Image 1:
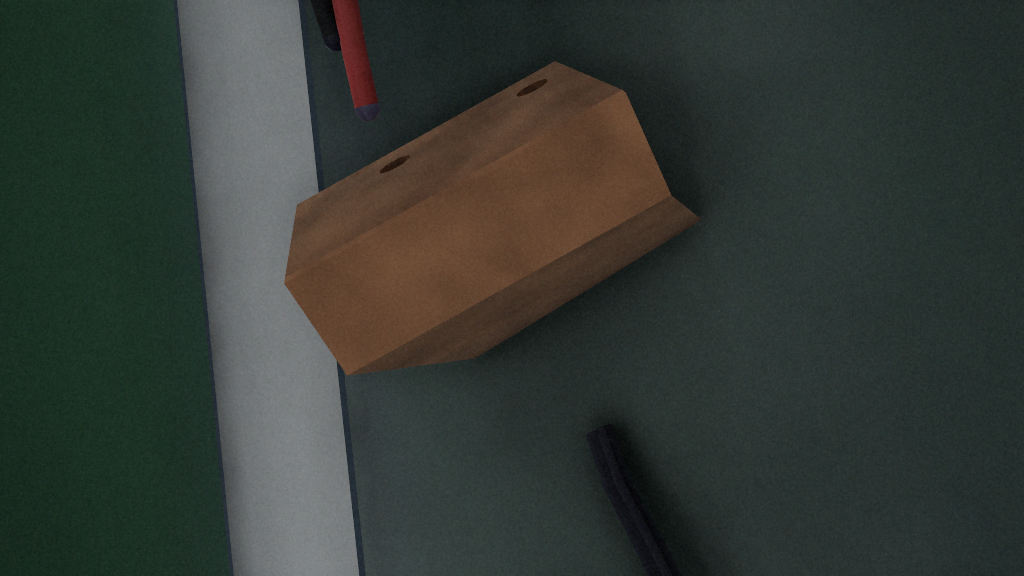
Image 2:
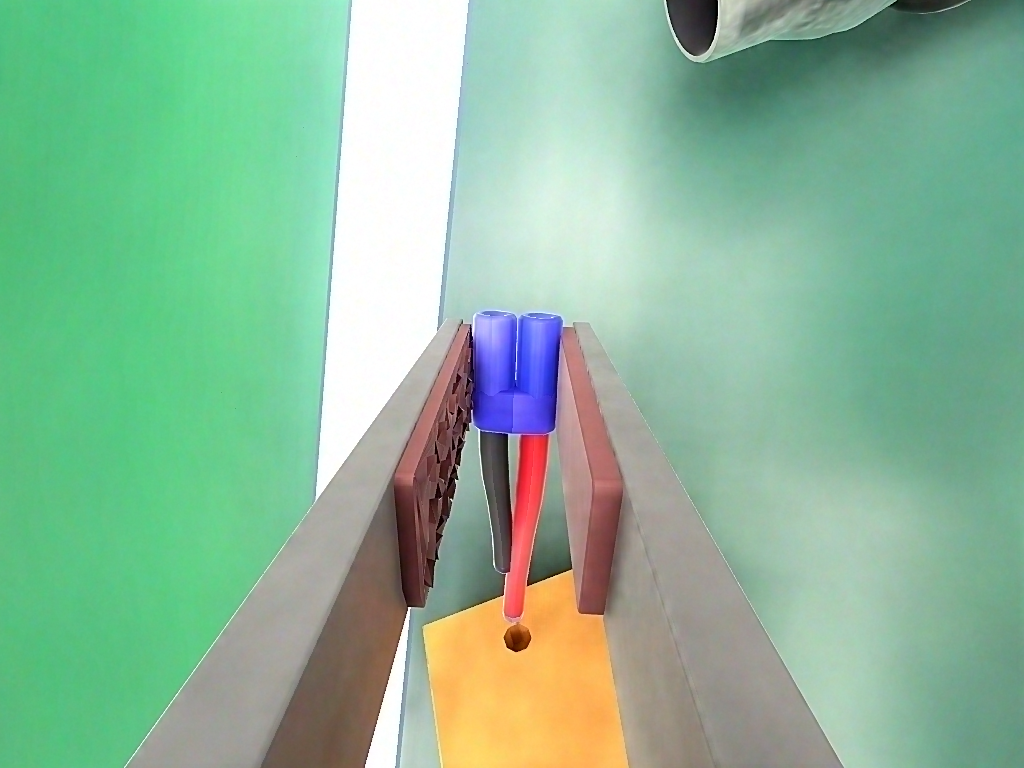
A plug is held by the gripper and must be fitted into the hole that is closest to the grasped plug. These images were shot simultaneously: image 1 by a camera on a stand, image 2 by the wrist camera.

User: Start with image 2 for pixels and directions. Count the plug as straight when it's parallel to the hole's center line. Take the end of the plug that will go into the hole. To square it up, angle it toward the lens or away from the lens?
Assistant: Away from the lens

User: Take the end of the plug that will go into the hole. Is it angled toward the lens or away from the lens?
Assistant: Toward the lens

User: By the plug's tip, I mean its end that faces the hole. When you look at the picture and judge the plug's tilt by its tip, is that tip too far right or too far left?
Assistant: The tip is too far left.
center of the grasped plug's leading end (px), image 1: [370, 121]
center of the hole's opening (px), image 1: [394, 164]
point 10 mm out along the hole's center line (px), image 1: [370, 122]
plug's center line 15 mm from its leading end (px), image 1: [350, 47]
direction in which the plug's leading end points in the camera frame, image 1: [0.25, 0.96, 0.15]
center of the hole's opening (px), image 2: [517, 637]
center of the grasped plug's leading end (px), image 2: [512, 619]
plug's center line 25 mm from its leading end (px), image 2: [515, 537]
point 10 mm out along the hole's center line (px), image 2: [511, 619]
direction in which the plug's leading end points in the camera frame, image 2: [-0.03, 0.95, 0.32]
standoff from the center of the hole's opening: 10 mm
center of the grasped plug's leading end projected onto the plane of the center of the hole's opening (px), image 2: [518, 638]
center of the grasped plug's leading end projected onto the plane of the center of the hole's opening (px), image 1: [395, 163]

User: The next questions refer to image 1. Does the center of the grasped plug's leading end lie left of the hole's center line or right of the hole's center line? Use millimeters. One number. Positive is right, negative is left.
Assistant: 0
